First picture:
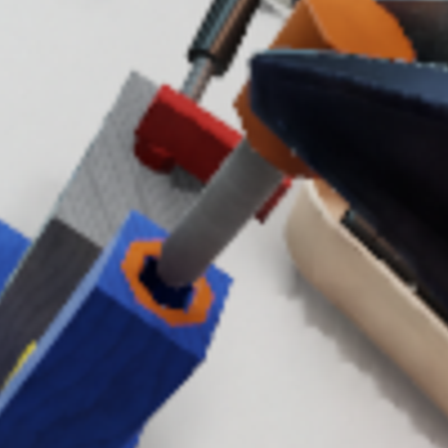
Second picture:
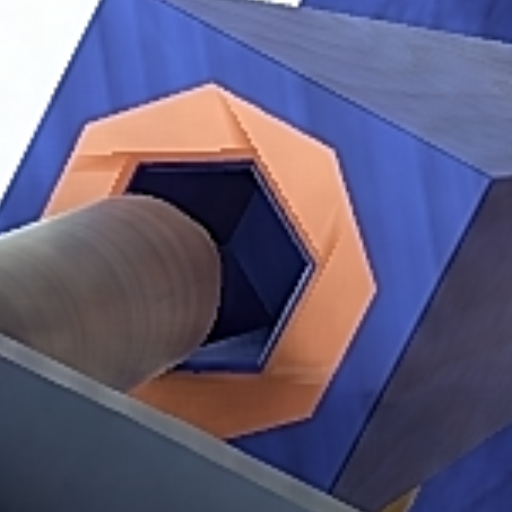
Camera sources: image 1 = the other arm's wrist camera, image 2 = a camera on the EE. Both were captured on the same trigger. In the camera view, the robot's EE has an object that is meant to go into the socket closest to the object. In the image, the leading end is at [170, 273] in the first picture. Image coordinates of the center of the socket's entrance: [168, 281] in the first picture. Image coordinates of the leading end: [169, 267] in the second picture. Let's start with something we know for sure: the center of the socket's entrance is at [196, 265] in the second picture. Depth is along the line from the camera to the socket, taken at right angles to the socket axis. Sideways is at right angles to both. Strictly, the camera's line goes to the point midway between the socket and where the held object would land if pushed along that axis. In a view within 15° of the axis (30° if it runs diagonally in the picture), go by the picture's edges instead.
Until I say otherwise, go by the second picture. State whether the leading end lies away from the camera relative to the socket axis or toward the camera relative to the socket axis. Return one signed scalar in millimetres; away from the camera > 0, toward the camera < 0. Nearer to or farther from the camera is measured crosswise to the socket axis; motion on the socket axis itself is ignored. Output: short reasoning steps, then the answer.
The second picture: leading end at [169, 267], socket at [196, 265]
The first picture: leading end at [170, 273], socket at [168, 281]
Let g be the gap along the axis, d the offset away from the second picture's camera, and s the offset downward in the second picture
s ≈ -0.2 mm
In the second picture it looks 1.5 mm out along the axis: 0.33 g + 0.94 d = 1.5
In the first picture it looks 1.4 mm out along the axis: 0.77 g - 0.49 d - 0.41 s = 1.4
Solving: g = 2.2 mm, d = 0.8 mm
Answer: 0.8
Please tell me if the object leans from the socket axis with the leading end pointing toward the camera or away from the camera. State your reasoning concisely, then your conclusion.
If it were straight, the object would be seen about 20° from end-on
It's seen about 24° from end-on
Its rear end leans 24 - 20 = 4° away from the camera, so its leading end points toward the camera
Answer: toward
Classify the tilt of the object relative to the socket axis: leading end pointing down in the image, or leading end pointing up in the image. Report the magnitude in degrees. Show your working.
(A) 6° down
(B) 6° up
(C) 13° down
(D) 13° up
Leading end at [169, 267]
20 mm back along its center line: [16, 337]
If it were straight, that would be at [31, 293]
The difference has a component of 40.2 px down in the image
At about 20.53 px/mm, that's 40.2 / 20.53 = 2.0 mm
Its rear end leans asin(2.0 / 20) = 6° that way, so its leading end points up in the image
Answer: B
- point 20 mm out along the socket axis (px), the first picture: [218, 215]
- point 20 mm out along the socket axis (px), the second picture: [64, 291]
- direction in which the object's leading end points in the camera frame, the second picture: [0.42, -0.03, 0.91]
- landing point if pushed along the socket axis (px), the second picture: [183, 265]
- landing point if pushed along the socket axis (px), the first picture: [164, 280]
